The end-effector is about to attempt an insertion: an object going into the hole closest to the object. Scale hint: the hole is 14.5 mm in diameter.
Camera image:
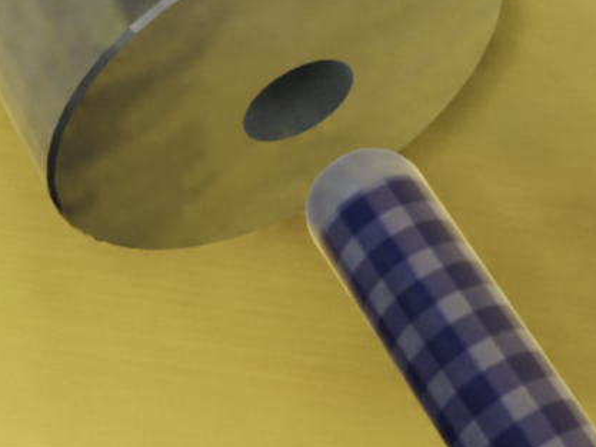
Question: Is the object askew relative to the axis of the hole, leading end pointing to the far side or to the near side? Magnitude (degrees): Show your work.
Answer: If it were straight, the object would be seen about 65° from end-on
It's seen about 56° from end-on
Its tail end leans 65 - 56 = 9° to the near side, so its leading end points to the far side
Answer: far side, 9°

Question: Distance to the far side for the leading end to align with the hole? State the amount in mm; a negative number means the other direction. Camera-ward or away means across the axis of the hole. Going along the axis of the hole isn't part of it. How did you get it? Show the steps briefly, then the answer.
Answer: Leading end at (343, 169), hole at (299, 101)
Gap along the axis ≈ 12.2 mm
Pushed straight in, it lands at (291, 88)
Its miss has a component of 15.6 px to the near side
Scale that way ≈ 4.26 px/mm
Offset = 15.6 / 4.26 = 3.7 mm
Answer: 3.7

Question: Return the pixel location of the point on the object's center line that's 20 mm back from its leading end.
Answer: (430, 303)

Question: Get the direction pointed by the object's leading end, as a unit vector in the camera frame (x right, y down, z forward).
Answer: [-0.53, -0.70, 0.48]

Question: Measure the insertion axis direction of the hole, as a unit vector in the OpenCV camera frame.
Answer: [-0.55, -0.77, 0.33]
